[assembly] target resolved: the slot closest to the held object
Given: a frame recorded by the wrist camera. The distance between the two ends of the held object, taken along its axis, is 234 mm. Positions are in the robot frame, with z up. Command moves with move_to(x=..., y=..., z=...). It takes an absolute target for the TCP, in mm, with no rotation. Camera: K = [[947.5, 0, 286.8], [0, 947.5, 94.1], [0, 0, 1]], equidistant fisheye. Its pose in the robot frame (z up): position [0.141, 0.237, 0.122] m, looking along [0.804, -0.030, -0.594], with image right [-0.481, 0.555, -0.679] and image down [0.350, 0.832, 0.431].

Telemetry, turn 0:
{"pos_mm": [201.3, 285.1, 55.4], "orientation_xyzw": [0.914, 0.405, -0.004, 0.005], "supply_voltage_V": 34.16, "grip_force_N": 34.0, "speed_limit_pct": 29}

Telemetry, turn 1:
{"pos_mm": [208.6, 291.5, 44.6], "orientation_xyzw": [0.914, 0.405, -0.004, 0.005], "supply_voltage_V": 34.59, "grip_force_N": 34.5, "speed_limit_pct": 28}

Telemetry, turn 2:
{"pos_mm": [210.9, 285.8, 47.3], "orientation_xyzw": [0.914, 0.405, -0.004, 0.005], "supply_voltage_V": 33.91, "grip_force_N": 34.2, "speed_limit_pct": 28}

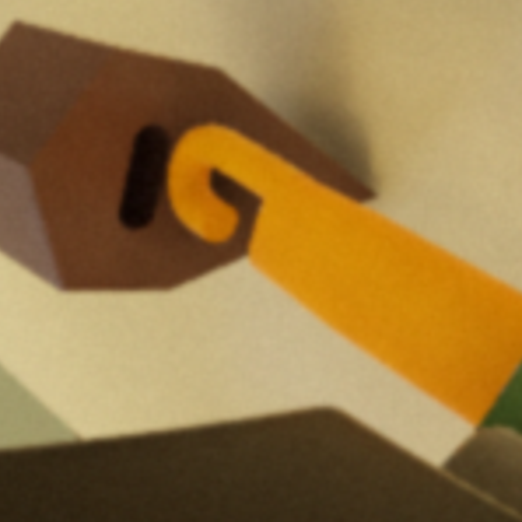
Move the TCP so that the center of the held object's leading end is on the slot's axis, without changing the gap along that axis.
move_to(x=211.8, y=287.1, z=53.0)
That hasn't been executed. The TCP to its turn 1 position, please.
move_to(x=208.6, y=291.5, z=44.6)
